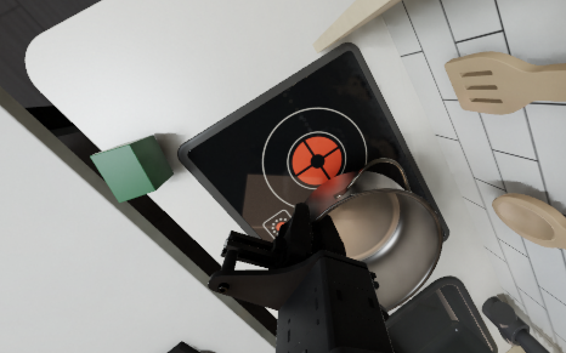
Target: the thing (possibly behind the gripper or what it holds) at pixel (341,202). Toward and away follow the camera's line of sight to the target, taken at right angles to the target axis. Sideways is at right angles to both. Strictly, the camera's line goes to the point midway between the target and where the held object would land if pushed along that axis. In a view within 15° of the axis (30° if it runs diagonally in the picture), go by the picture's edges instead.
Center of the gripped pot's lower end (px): (351,220)
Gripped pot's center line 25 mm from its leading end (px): (360,238)
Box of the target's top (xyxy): [184, 47, 446, 319]
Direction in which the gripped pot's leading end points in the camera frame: [-0.23, -0.31, 0.92]
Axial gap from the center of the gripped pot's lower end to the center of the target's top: 34 mm
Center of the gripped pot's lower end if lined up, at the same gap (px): (352,218)
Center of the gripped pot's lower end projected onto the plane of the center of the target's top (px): (341,204)

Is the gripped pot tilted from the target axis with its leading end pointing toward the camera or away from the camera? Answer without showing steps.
Toward

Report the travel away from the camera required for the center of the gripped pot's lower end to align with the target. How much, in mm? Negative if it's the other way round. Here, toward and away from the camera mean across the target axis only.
-2
